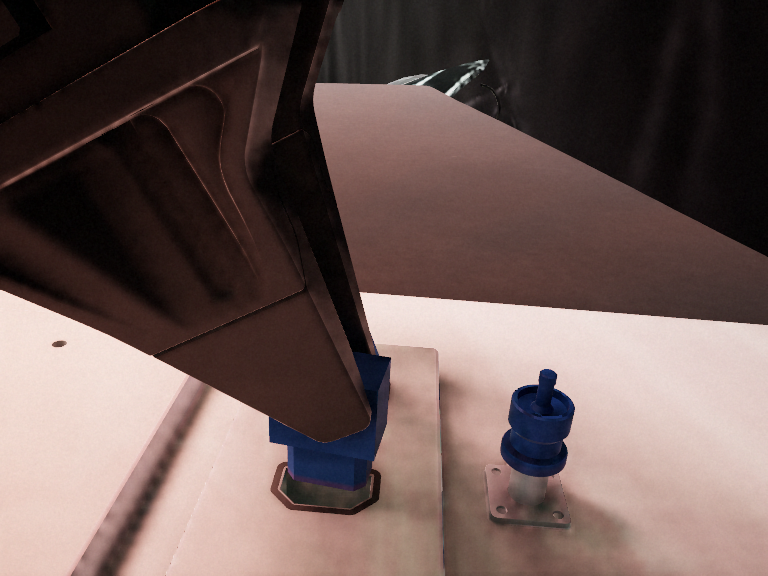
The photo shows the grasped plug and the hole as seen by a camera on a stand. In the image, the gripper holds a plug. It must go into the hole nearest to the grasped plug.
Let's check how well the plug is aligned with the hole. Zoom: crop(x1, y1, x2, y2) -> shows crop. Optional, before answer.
crop(270, 370, 460, 560)
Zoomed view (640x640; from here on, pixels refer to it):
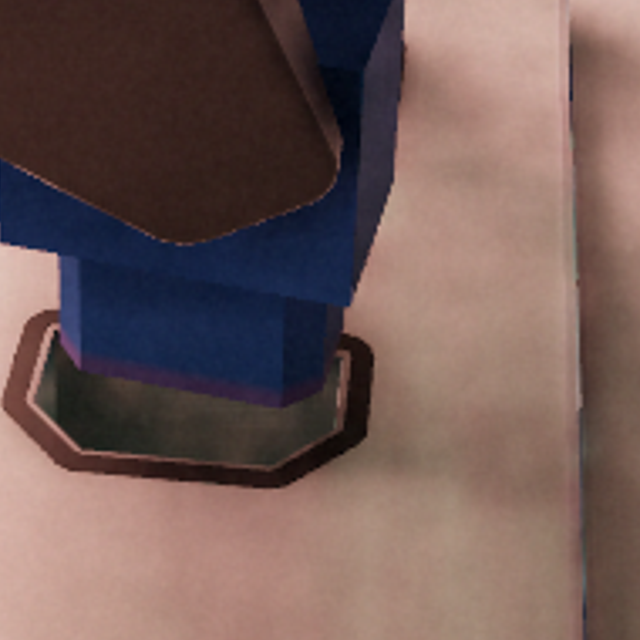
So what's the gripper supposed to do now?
It's lined up and straight, so guide it straight in.
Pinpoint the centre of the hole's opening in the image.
(187, 396)
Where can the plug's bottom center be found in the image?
(198, 345)
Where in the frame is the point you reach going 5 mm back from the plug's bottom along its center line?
(199, 281)
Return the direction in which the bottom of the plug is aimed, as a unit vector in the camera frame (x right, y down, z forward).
[-0.05, 0.90, 0.43]
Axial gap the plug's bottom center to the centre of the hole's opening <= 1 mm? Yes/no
No
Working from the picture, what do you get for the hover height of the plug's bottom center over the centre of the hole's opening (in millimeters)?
3.7 mm
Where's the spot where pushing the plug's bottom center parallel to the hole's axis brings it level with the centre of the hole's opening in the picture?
(196, 392)
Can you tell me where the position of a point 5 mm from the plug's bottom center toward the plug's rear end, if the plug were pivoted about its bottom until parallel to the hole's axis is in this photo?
(200, 281)
